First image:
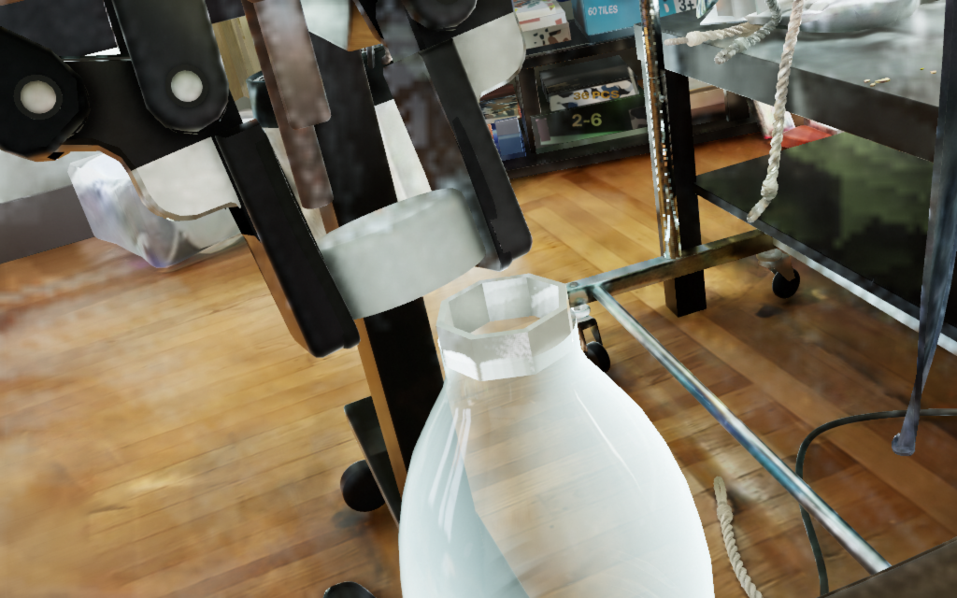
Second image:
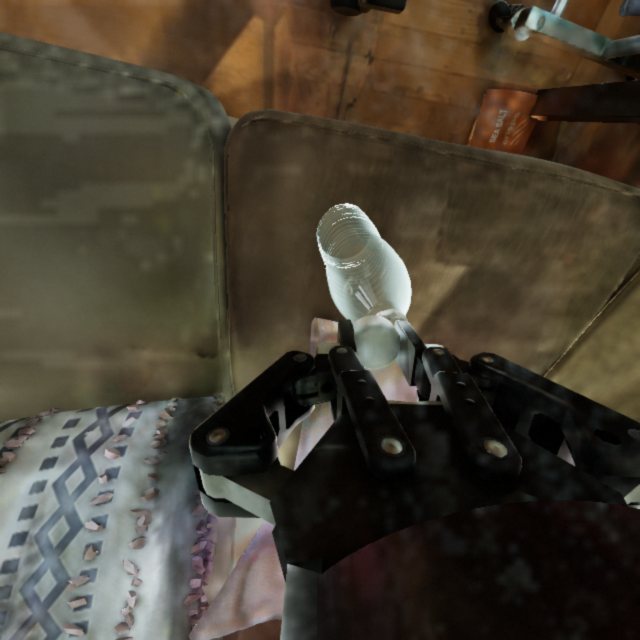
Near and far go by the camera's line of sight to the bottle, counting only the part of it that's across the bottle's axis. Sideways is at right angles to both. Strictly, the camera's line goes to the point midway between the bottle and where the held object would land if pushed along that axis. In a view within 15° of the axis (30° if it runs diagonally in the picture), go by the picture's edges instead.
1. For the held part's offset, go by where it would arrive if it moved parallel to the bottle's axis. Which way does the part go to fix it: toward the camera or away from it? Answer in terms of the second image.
Away from the camera, 9.3 mm.
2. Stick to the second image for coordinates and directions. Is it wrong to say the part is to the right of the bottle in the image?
Yes
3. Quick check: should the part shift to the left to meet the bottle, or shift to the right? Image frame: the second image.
It should shift to the right.
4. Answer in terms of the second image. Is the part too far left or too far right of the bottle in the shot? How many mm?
Left, 12.4 mm
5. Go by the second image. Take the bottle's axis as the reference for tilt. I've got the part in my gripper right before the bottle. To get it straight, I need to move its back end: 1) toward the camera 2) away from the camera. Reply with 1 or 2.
2
